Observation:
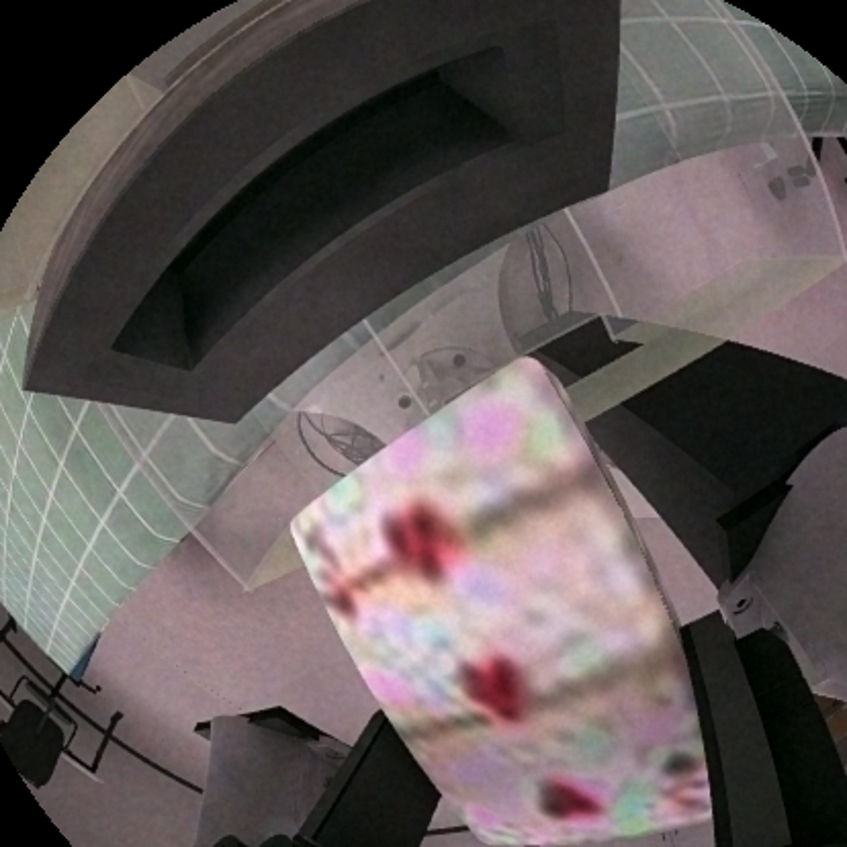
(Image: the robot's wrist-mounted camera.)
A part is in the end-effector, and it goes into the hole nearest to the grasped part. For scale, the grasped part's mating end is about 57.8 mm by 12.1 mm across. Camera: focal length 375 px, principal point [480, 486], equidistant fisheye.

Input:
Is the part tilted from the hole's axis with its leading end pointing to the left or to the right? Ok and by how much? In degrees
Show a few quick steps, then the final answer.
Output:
Leading end at [397, 450]
50 mm back along its center line: [526, 700]
If it were straight, that would be at [529, 697]
The difference has a component of 3.4 px to the left
At about 5.58 px/mm, that's 3.4 / 5.58 = 0.6 mm
Its rear end leans asin(0.6 / 50) = 1° that way, so its leading end points to the right
=> Right, 1 degree
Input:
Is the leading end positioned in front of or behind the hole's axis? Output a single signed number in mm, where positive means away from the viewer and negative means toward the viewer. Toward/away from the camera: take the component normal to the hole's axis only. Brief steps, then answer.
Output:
Leading end at [397, 450], hole at [294, 213]
Gap along the axis ≈ 25.3 mm
Pushed straight in, it lands at [346, 340]
Its miss has a component of 133.8 px away from the viewer
Scale that way ≈ 4.02 px/mm
Offset = 133.8 / 4.02 = 33.3 mm
=> 33.3
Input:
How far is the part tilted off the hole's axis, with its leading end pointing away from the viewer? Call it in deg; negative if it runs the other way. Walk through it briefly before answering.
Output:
If it were straight, the part would be seen about 74° from end-on
It's seen about 74° from end-on
Its rear end leans 74 - 74 = 0°
=> 0
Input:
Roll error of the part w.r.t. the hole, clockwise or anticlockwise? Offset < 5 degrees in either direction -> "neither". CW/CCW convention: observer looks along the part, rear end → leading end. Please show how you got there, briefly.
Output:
Across its leading end, its midline runs from [308, 516] to [535, 357]
Matched to the hole, that would run from [288, 520] to [541, 368]
So it's rolled about 13° anticlockwise
=> Anticlockwise
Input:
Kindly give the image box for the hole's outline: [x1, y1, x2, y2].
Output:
[109, 44, 520, 372]
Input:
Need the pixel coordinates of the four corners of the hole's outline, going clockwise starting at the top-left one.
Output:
[109, 349], [501, 44], [520, 138], [191, 372]
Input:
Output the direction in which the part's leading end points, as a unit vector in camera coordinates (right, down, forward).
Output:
[-0.45, -0.89, 0.10]
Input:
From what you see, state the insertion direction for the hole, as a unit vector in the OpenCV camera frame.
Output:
[-0.46, -0.88, 0.09]
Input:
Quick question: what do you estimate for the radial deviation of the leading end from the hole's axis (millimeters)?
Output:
33.3 mm
